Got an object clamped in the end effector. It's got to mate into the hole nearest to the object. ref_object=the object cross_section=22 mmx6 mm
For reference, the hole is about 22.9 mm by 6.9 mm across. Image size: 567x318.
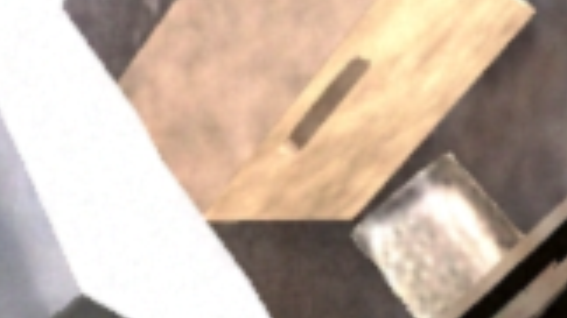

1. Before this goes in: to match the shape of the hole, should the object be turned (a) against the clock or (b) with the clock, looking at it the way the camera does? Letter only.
a
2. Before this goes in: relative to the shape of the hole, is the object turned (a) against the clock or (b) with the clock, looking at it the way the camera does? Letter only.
b
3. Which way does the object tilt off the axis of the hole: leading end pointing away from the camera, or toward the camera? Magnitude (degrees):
1° away
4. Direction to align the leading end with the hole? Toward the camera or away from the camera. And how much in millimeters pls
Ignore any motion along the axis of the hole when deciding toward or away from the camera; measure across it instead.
2.6 mm toward
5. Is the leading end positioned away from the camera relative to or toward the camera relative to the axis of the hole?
Away
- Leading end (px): (401, 195)
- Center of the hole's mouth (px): (323, 107)
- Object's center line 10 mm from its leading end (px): (437, 237)
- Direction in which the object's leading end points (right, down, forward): [-0.62, -0.71, 0.32]
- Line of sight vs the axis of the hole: 61°
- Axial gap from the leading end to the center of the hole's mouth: 21.5 mm
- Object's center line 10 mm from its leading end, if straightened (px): (438, 237)
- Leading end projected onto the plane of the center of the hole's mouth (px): (328, 112)
